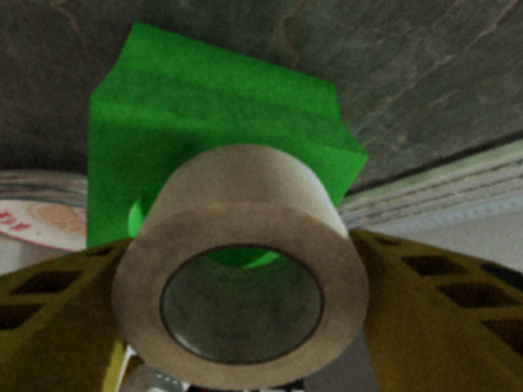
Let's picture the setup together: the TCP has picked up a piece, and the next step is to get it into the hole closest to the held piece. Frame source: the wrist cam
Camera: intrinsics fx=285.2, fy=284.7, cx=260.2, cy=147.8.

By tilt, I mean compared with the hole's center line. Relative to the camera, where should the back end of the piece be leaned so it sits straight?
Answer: Away from the camera
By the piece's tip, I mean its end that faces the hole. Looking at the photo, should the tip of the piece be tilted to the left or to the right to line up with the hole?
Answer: To the left.
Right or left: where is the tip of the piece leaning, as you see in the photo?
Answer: right
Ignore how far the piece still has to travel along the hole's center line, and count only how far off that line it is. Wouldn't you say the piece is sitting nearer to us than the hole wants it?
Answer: Yes
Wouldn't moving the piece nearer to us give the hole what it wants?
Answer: No
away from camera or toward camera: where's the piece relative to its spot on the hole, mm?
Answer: toward camera, 13 mm
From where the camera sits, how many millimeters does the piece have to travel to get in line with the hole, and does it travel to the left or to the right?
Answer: 13 mm, to the left
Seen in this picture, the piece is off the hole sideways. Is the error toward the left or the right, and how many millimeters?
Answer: Toward the right, 13 mm
